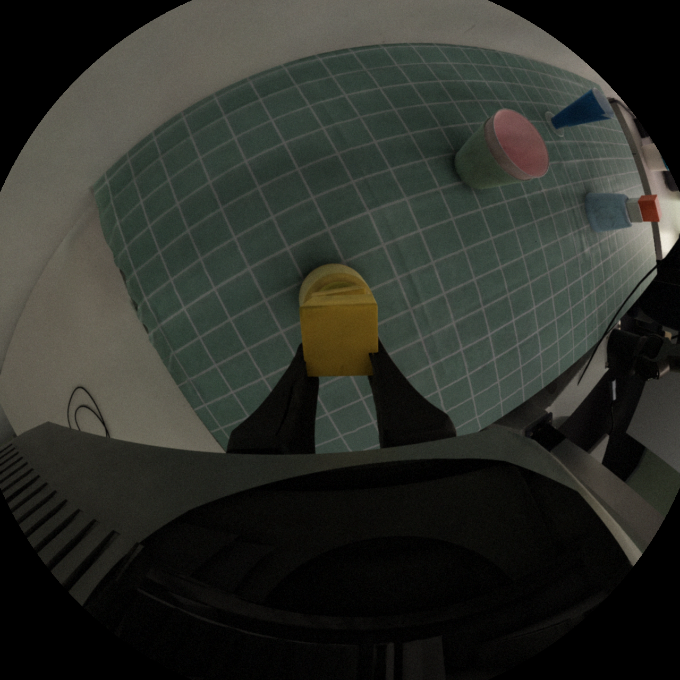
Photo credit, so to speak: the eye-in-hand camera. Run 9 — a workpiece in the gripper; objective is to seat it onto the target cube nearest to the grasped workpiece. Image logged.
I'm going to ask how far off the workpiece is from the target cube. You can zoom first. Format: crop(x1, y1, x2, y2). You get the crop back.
crop(290, 250, 410, 370)
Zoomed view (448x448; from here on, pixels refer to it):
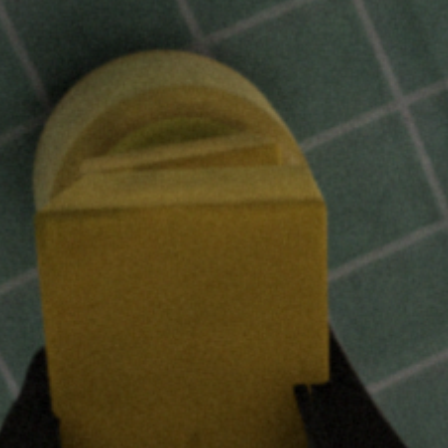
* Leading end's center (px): (200, 277)
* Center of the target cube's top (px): (194, 258)
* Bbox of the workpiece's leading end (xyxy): [81, 163, 313, 383]
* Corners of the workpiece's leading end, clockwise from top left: (81, 173), (309, 163), (313, 378), (98, 383)
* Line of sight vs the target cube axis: 12°
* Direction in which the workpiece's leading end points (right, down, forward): [0.07, -0.30, 0.95]
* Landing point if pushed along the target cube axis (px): (193, 261)

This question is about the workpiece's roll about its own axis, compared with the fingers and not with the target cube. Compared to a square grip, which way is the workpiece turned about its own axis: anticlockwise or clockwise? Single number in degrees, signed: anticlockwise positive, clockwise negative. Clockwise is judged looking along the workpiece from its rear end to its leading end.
-5

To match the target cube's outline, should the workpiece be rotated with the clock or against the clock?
against

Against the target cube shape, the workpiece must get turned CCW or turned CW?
CCW

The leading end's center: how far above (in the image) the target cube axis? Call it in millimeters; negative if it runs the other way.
-1

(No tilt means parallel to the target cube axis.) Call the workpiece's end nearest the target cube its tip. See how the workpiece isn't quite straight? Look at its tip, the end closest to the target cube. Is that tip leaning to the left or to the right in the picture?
Right
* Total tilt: 8°
